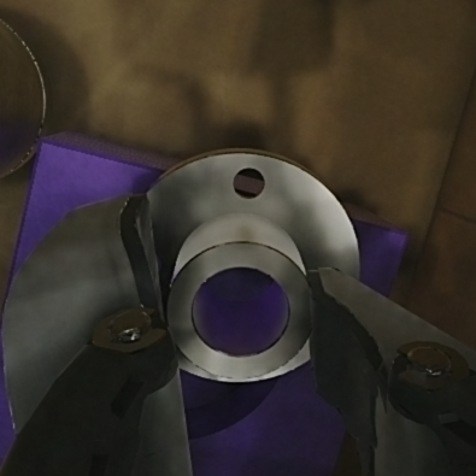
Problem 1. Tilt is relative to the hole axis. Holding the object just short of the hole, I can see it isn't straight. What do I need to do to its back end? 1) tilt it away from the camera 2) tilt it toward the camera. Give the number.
2

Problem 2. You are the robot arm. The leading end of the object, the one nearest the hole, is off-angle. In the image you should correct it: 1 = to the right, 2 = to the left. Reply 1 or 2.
2

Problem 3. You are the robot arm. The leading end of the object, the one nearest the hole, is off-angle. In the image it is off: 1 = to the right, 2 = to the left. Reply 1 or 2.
1

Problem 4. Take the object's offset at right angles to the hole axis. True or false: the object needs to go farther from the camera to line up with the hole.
True

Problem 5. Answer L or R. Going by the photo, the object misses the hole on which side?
R
